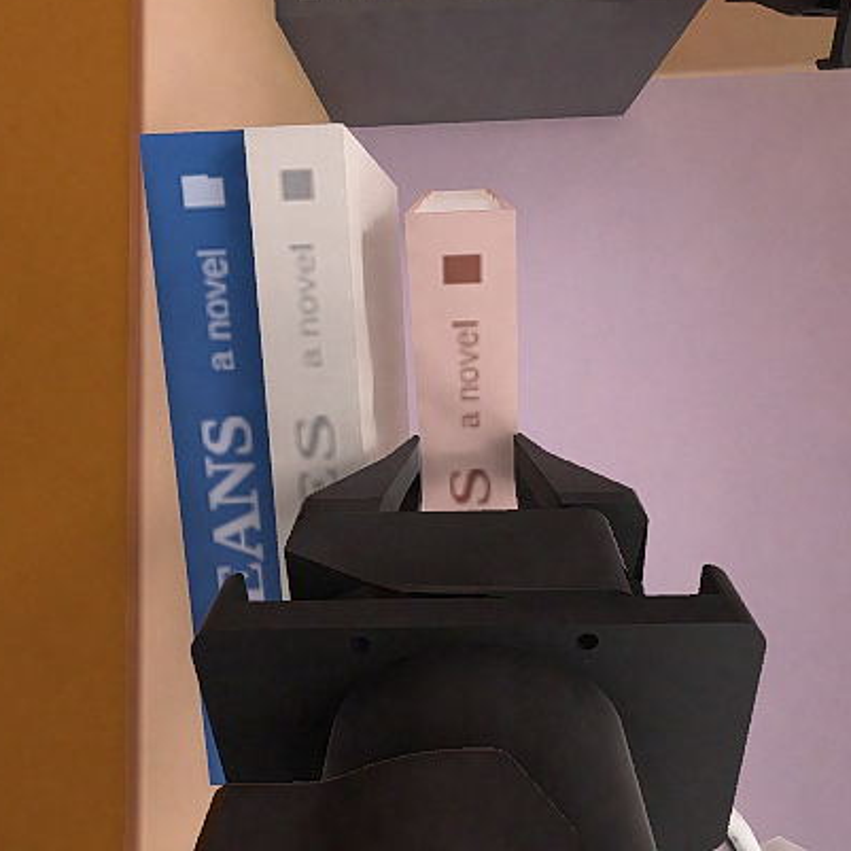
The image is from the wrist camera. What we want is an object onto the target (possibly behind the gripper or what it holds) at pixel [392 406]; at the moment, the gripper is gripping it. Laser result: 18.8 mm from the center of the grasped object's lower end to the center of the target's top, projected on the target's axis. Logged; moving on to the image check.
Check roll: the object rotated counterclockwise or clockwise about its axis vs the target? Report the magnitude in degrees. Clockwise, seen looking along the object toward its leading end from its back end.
Counterclockwise, 9°
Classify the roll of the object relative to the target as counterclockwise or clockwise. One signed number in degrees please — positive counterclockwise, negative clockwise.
9
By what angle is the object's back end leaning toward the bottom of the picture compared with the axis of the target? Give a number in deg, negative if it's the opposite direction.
0
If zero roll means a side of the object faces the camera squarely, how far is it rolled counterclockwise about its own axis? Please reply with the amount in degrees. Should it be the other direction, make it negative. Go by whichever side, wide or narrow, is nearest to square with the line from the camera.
28
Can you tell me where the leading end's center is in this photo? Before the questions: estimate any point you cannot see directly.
(432, 422)
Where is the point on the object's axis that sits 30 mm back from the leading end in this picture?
(489, 420)
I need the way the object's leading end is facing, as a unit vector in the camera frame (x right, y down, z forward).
[-1.00, 0.04, 0.03]
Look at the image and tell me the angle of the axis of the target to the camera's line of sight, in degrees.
83°
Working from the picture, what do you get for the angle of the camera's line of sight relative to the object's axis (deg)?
87°
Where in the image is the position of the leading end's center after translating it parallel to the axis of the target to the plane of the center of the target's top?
(397, 423)
